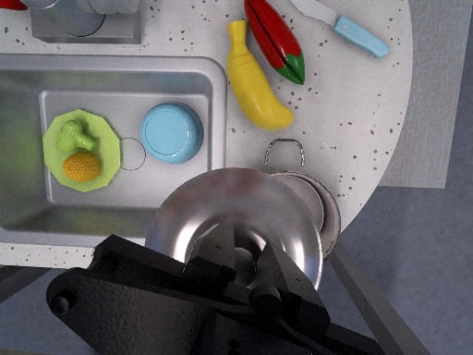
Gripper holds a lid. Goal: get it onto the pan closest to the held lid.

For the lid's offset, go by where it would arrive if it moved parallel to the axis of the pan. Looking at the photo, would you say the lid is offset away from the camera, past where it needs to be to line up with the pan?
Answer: No
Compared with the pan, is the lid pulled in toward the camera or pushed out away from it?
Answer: Pulled in
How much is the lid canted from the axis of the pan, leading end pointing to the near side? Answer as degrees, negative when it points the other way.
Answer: -11
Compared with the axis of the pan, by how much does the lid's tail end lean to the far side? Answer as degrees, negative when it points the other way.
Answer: -11
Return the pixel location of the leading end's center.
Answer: (234, 256)
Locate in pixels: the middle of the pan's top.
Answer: (284, 226)
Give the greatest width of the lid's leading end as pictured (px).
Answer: 182 px
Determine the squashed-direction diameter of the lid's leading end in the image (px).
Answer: 177 px
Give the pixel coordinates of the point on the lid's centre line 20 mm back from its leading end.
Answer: (236, 266)
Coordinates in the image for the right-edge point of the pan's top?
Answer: (341, 220)
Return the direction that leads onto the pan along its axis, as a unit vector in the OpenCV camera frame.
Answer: [0.06, -0.15, 0.99]
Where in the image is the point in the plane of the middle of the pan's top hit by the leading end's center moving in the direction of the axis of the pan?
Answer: (241, 210)
